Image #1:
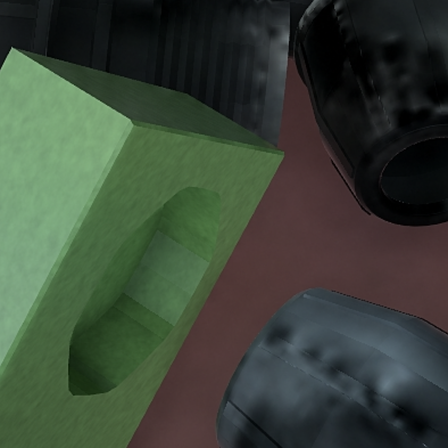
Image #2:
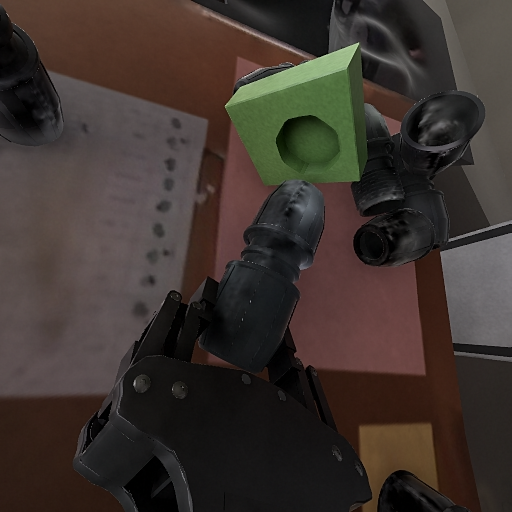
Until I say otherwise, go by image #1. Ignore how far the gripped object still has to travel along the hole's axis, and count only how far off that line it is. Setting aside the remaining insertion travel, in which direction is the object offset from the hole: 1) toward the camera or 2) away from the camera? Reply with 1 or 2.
2
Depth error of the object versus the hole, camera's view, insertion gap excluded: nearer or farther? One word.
farther
